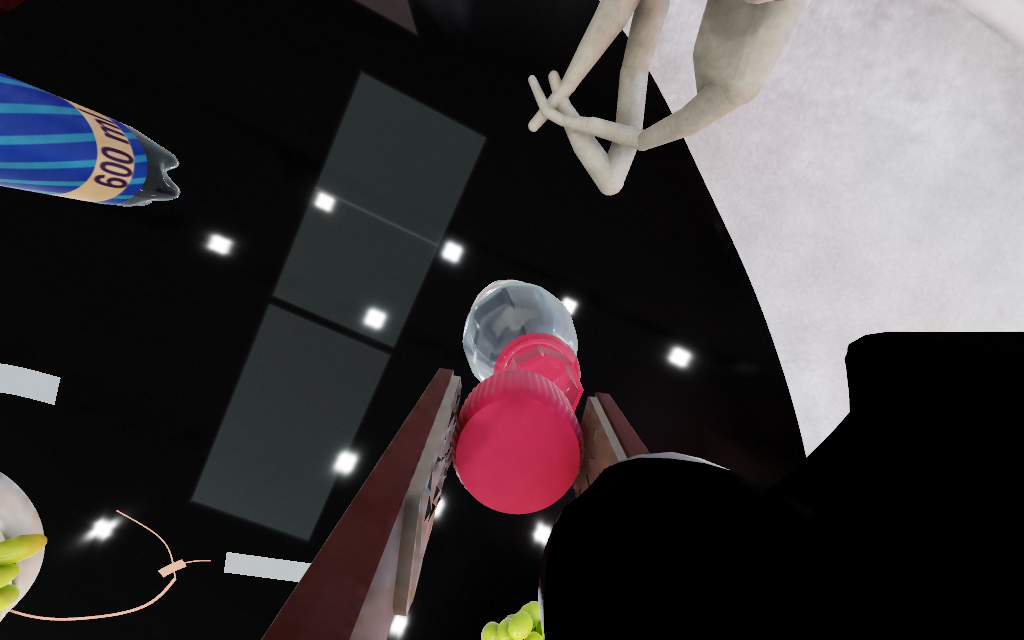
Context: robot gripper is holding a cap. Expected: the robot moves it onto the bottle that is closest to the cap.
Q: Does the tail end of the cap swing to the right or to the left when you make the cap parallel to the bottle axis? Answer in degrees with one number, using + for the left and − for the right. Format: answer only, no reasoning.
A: -3.6

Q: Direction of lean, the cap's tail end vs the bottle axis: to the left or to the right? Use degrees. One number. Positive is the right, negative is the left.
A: -3.6

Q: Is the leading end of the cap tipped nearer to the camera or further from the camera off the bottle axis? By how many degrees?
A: Further, 1.6°

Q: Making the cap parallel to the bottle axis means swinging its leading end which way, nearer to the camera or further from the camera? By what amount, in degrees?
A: Nearer, 1.6°

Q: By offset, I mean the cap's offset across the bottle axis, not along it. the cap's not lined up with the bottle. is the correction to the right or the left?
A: to the right

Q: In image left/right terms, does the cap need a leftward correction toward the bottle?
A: No
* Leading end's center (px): x=516, y=425
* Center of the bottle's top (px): x=544, y=391
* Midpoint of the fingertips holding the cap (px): x=517, y=424
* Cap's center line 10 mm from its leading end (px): x=517, y=443
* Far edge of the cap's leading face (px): x=533, y=476
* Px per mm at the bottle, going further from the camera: 3.0
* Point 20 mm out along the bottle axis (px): x=557, y=418
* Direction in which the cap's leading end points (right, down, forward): [0.00, -0.13, 0.99]
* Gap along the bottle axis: 17.7 mm
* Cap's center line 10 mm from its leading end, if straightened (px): x=520, y=444
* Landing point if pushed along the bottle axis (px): x=511, y=400
